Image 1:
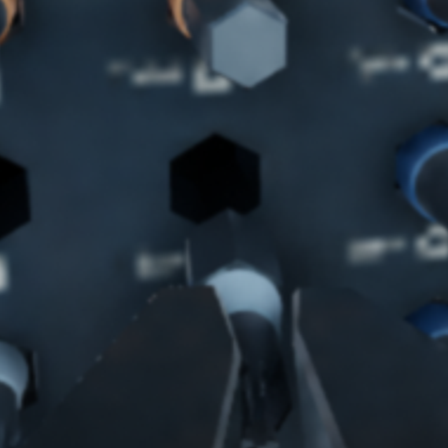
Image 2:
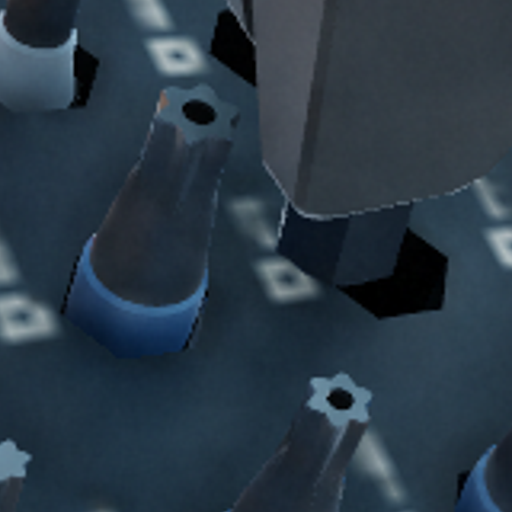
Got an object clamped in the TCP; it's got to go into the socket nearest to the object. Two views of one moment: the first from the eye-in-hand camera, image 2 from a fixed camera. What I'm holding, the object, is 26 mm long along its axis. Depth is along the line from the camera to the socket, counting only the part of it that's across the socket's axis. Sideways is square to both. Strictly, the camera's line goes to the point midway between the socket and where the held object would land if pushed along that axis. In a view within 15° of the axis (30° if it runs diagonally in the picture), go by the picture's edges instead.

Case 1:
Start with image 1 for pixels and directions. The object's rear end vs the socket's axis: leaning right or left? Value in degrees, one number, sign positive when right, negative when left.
-6
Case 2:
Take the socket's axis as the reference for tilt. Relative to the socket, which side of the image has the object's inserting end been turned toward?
Right
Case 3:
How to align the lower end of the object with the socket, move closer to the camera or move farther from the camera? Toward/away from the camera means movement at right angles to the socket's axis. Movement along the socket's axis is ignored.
closer
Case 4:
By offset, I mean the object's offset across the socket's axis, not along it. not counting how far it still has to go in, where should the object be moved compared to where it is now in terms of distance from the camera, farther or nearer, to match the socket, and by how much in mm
nearer, 4 mm
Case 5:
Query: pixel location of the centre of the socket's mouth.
(216, 182)
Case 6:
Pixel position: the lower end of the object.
(227, 249)
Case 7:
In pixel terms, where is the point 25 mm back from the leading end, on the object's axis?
(258, 428)
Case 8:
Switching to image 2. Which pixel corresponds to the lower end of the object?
(334, 249)
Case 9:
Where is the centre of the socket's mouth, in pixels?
(387, 267)
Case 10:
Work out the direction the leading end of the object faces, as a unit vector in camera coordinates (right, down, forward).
[-0.31, 0.74, 0.59]
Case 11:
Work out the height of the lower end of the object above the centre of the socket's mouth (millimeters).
3 mm
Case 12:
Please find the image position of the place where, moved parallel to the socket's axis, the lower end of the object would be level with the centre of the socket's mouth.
(320, 282)
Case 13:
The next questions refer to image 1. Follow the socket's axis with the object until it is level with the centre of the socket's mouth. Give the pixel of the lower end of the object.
(221, 235)
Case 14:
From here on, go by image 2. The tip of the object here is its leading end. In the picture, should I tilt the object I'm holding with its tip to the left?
Yes
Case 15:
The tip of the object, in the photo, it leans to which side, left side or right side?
right
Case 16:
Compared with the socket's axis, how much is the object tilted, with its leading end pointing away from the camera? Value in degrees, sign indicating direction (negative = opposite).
-3
